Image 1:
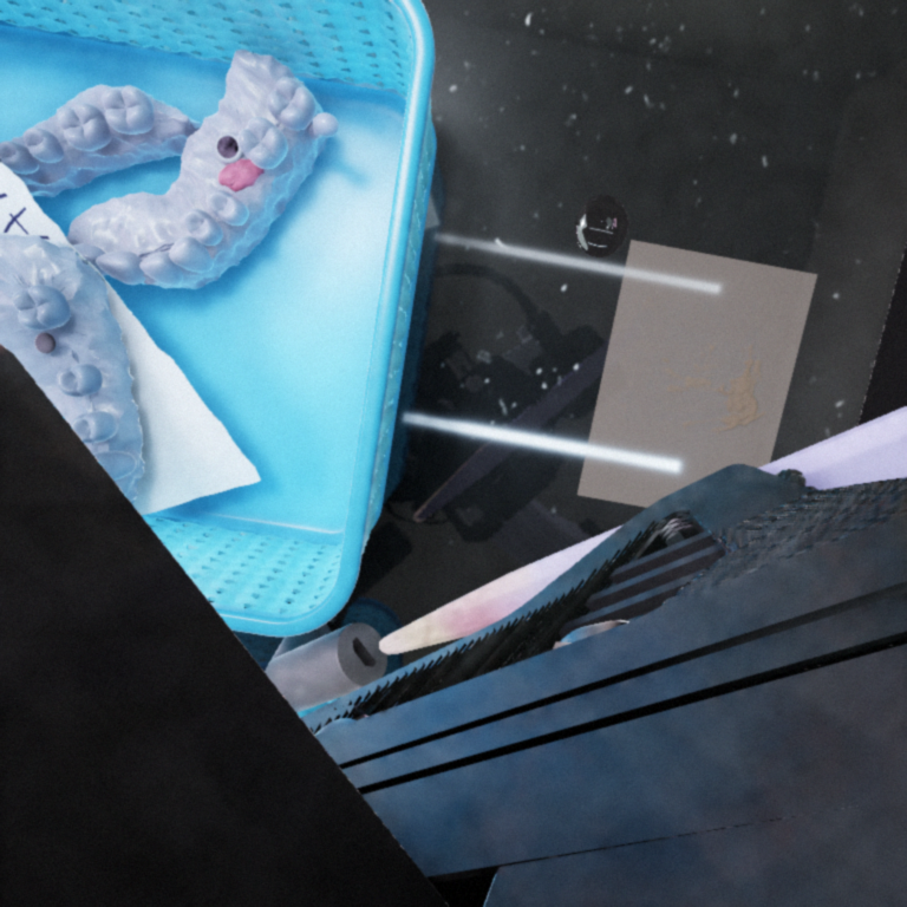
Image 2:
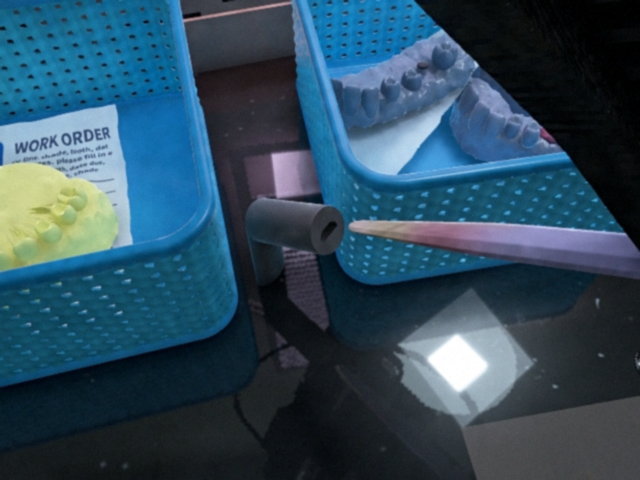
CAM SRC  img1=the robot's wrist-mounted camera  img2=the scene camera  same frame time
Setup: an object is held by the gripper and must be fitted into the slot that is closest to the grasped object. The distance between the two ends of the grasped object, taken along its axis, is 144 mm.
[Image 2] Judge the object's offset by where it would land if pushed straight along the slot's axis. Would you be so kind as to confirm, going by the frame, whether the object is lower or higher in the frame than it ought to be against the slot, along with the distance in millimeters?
Higher, 2.4 mm

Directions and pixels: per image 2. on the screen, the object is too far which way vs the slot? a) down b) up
b

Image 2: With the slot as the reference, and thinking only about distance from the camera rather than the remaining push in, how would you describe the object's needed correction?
Further from the camera

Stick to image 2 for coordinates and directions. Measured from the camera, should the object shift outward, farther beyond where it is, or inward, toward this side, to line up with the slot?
Outward

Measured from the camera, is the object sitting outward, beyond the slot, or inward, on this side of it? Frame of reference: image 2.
Inward
